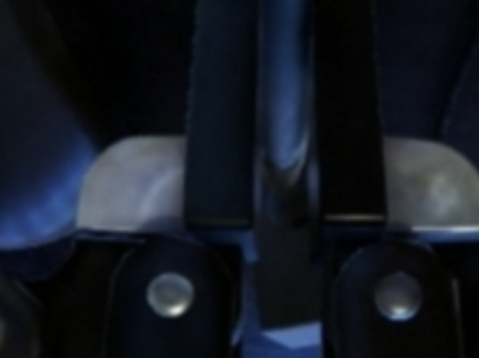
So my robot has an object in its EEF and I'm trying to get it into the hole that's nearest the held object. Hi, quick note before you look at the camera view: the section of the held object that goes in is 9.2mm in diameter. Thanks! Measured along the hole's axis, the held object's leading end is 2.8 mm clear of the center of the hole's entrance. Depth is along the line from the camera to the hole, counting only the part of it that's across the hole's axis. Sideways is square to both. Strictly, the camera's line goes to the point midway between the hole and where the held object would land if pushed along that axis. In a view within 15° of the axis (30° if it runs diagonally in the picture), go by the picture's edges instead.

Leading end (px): [280, 187]
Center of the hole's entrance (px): [292, 202]
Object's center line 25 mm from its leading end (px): [282, 134]
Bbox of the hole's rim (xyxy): [265, 177, 319, 228]
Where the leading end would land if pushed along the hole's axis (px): [282, 190]

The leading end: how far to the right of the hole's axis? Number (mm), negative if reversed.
-1

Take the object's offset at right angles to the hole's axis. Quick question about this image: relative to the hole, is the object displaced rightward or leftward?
It's displaced leftward.

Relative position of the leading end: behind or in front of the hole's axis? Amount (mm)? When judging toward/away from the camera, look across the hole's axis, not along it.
3 mm behind

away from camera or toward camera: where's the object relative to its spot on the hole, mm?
away from camera, 3 mm

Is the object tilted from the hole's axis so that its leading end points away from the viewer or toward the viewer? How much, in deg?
1° toward

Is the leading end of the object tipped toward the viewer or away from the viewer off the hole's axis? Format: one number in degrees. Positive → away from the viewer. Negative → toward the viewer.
-1

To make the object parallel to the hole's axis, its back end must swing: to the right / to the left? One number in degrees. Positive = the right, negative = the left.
-11

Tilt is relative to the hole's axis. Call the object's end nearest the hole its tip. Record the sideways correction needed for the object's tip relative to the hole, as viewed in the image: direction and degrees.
Right, 11°
